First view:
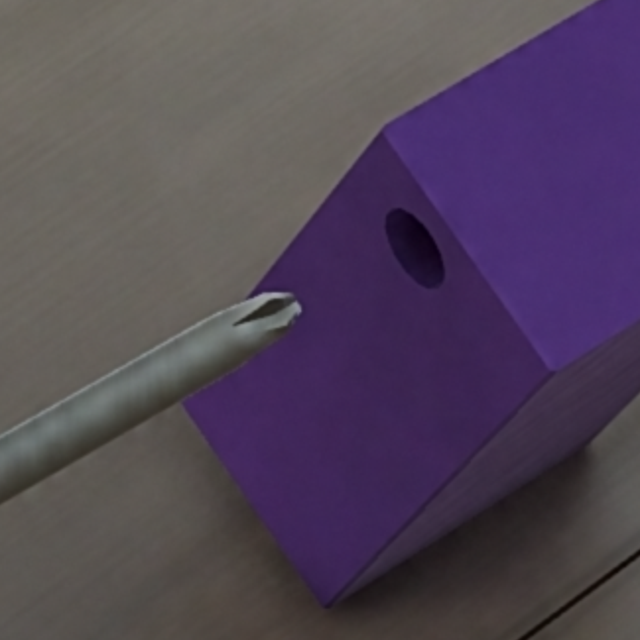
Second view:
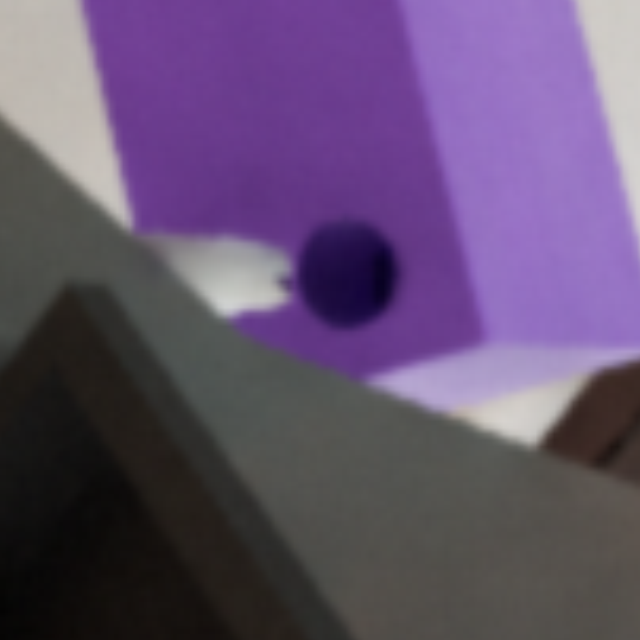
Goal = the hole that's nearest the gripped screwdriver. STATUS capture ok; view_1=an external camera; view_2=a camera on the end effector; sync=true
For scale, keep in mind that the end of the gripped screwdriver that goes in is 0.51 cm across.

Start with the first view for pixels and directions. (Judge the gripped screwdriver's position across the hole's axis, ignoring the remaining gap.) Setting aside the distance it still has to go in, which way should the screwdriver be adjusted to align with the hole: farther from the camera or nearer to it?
Farther
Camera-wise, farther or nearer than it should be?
Nearer
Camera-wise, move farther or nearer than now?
Farther
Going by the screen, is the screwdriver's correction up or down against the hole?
The correction is down on the screen.
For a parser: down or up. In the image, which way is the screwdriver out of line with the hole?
up
